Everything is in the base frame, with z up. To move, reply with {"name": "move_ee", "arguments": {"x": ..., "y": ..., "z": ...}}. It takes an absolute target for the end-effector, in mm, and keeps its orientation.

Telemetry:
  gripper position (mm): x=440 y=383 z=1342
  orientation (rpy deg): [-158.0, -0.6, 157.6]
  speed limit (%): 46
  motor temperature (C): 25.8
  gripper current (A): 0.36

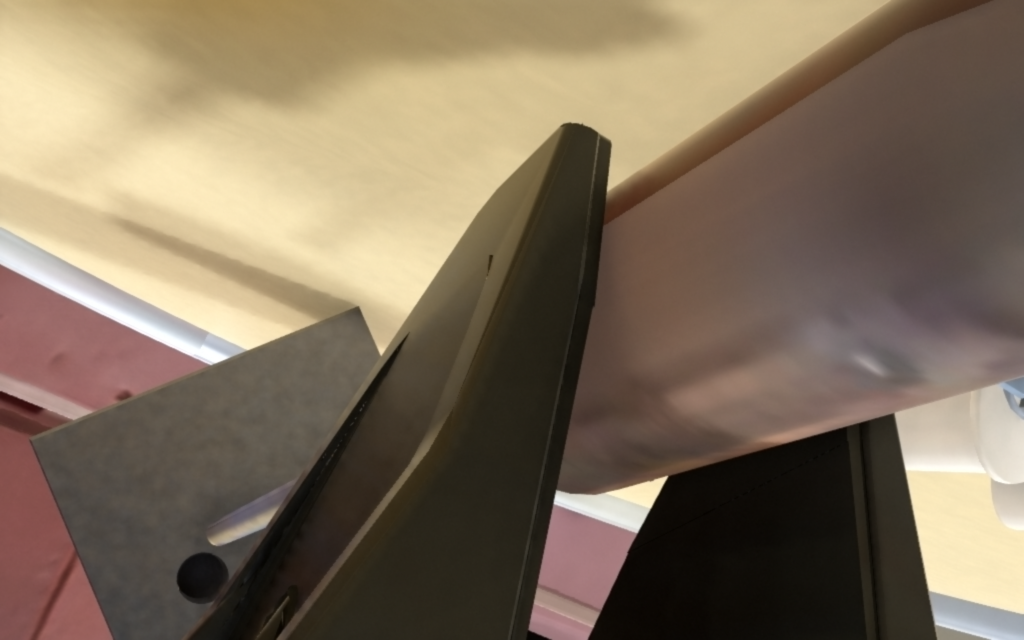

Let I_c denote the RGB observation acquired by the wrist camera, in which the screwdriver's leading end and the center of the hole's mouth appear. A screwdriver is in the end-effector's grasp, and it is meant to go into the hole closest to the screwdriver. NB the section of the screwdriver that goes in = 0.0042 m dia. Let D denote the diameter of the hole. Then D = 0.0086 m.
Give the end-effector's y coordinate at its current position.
383 mm
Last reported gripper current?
0.36 A
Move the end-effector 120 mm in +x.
{"name": "move_ee", "arguments": {"x": 560, "y": 383, "z": 1342}}
